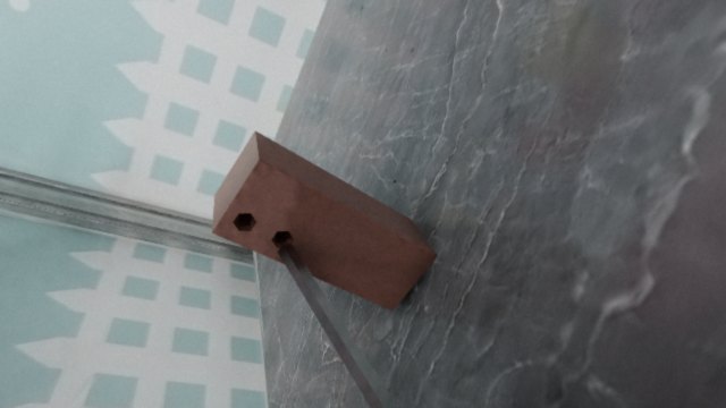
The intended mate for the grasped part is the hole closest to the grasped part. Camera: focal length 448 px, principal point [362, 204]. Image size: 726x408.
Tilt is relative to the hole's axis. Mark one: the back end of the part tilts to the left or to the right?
right

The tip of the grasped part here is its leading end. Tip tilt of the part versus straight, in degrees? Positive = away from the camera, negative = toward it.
-4°

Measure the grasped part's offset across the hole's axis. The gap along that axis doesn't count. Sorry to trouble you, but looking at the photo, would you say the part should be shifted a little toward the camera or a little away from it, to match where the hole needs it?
toward

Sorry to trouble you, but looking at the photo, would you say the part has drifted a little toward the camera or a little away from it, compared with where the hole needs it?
away
